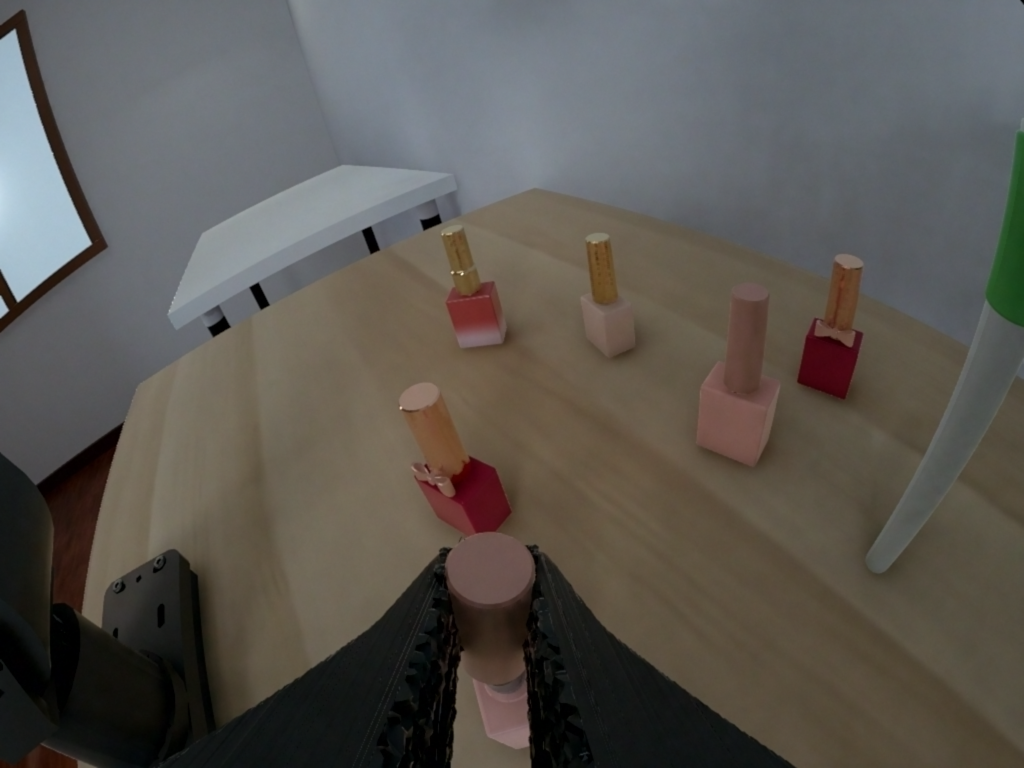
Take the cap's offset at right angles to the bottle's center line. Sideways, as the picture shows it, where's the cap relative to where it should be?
Too far right
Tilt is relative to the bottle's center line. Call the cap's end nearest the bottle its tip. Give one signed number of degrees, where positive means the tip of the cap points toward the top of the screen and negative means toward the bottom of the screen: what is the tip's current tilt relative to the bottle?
-2
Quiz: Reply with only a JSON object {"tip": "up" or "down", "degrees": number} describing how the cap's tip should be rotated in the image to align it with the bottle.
{"tip": "up", "degrees": 2}
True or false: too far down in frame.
False
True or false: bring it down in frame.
True
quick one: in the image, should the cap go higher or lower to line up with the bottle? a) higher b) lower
b
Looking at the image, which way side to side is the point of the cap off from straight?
Left
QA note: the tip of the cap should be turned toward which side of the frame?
Right
